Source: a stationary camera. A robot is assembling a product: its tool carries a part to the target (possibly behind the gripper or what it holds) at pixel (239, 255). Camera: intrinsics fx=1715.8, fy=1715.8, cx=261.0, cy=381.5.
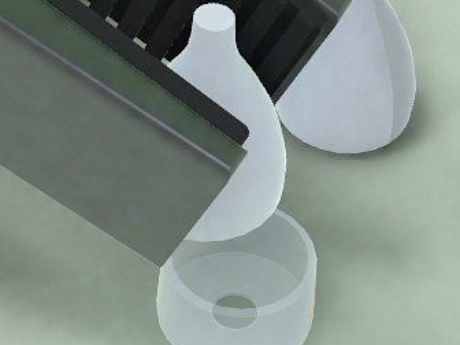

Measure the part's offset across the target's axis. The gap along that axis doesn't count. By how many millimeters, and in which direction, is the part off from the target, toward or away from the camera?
5 mm away from the camera
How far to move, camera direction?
5 mm toward the camera.
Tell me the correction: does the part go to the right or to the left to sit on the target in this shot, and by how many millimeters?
To the right, 5 millimeters
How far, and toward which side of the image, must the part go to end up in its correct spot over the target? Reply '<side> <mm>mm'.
right 5mm
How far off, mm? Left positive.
5 mm
